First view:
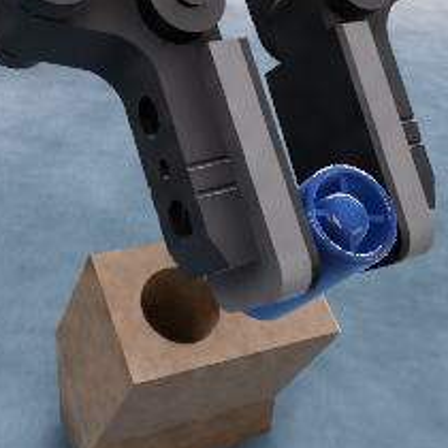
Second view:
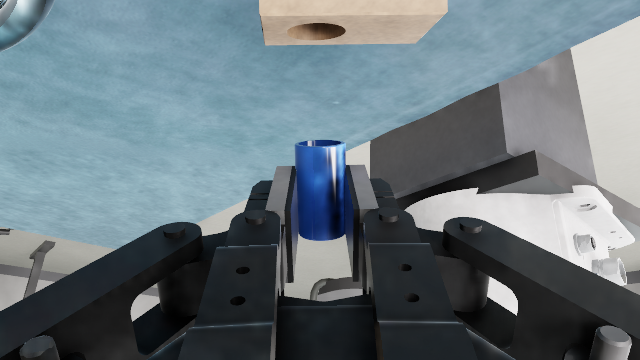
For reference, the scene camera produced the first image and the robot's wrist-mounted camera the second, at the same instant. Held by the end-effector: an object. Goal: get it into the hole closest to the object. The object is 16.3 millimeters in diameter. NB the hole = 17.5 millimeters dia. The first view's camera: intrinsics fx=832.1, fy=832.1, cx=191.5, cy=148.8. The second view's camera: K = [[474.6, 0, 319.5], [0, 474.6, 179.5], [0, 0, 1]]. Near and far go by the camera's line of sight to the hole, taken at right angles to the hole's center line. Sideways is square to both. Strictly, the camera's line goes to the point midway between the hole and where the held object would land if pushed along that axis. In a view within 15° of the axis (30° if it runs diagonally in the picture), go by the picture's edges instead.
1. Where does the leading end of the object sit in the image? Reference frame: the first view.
(260, 275)
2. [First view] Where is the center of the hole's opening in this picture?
(180, 304)
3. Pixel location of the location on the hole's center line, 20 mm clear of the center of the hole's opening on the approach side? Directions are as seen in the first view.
(211, 257)
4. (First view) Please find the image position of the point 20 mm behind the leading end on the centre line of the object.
(317, 236)
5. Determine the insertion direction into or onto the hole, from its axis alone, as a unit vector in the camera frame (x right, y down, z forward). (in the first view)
[-0.30, 0.59, 0.75]
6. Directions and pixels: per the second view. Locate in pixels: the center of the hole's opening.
(315, 32)
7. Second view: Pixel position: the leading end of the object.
(319, 143)
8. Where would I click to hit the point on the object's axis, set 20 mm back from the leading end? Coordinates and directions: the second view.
(321, 203)
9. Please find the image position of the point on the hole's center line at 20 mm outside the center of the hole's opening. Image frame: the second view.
(318, 100)
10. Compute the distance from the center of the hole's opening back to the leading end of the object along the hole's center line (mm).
32 mm
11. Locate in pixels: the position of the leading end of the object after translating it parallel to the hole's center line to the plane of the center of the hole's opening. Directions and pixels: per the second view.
(316, 42)
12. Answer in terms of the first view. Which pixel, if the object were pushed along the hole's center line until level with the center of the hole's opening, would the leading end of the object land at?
(203, 350)
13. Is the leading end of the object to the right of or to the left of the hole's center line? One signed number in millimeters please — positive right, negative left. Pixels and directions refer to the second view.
0
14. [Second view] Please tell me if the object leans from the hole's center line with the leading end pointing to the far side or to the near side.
near side
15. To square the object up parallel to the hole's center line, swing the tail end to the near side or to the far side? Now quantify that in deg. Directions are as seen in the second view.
near side, 11.5 deg
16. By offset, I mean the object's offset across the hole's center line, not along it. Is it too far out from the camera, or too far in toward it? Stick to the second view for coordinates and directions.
Too far out from the camera, 11 mm.
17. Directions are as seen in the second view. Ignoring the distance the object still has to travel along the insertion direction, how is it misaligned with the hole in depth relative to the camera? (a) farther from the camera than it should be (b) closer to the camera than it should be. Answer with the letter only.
a
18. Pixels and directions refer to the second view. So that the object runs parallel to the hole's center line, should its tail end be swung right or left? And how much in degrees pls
right, 0.4 deg
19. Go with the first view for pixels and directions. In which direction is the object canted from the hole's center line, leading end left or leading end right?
left
